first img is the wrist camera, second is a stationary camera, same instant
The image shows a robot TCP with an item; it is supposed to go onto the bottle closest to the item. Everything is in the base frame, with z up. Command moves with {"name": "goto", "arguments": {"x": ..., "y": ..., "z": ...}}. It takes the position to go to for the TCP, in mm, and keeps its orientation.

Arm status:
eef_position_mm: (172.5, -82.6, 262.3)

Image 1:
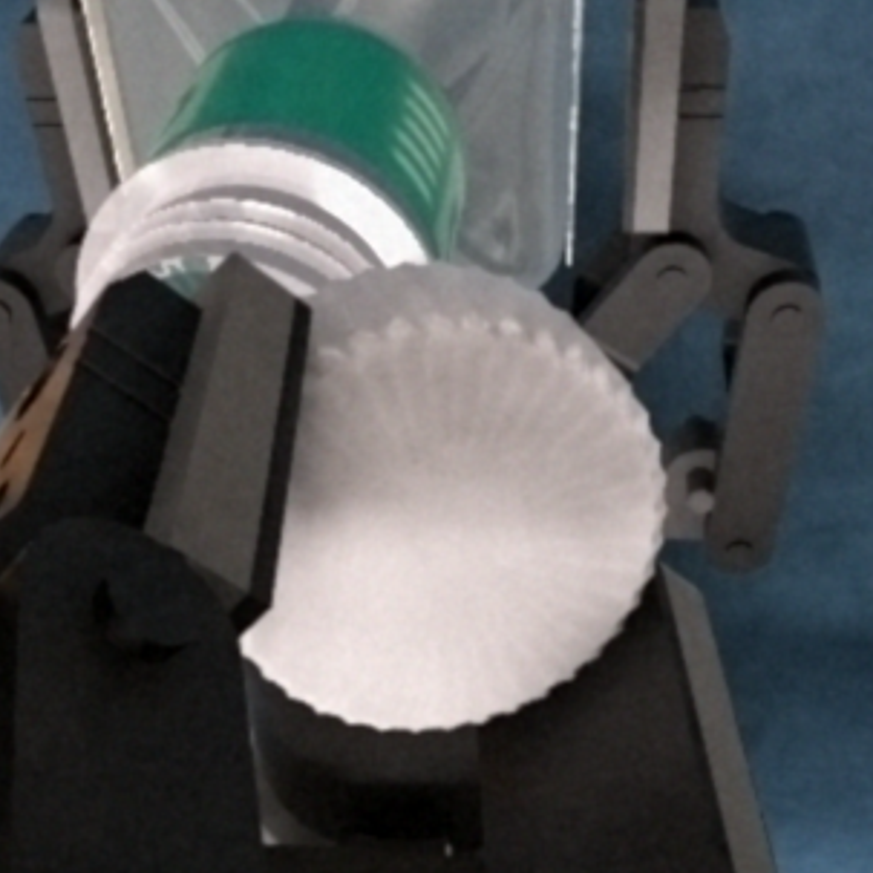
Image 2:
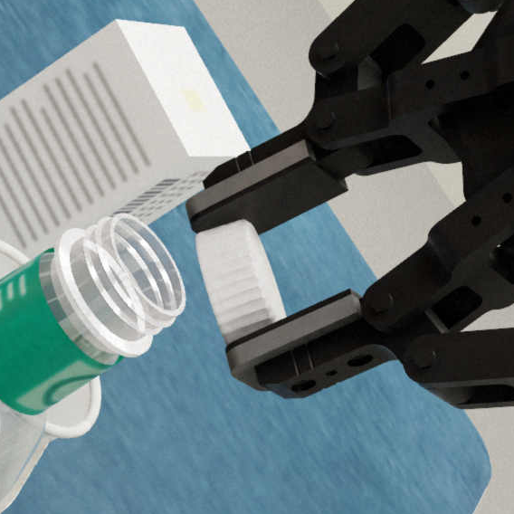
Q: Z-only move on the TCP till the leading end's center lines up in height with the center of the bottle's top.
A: {"name": "goto", "arguments": {"x": 172.5, "y": -82.6, "z": 252.9}}
